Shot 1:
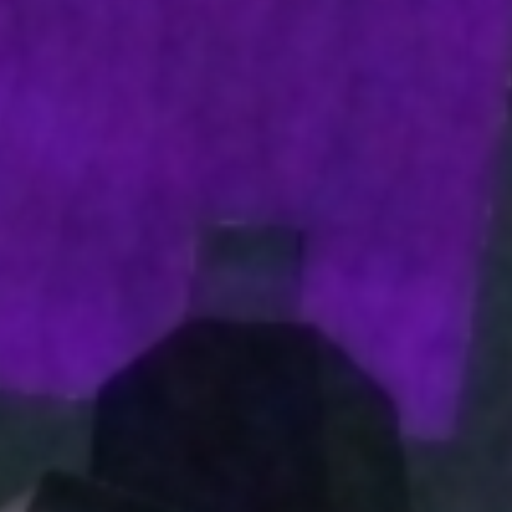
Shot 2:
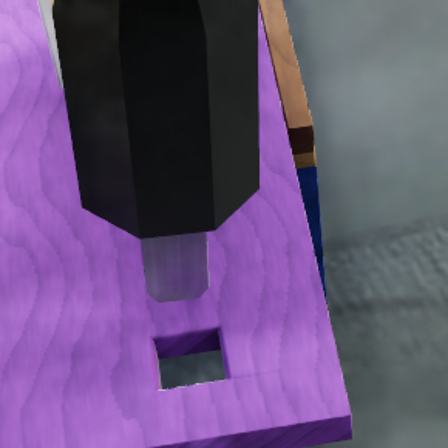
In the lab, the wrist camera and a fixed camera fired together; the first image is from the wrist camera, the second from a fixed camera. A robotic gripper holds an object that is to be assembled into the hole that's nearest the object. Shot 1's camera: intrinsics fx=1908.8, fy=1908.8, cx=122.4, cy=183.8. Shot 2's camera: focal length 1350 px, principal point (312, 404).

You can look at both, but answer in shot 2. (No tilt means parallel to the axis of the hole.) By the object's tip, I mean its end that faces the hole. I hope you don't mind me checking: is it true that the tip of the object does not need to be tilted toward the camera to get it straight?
No
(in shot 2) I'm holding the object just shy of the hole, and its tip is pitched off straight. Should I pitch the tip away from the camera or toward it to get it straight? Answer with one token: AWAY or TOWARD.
TOWARD
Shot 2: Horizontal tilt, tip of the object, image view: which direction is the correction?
Right
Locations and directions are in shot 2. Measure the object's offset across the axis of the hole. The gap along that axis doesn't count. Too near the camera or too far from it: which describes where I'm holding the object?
Too far from it.
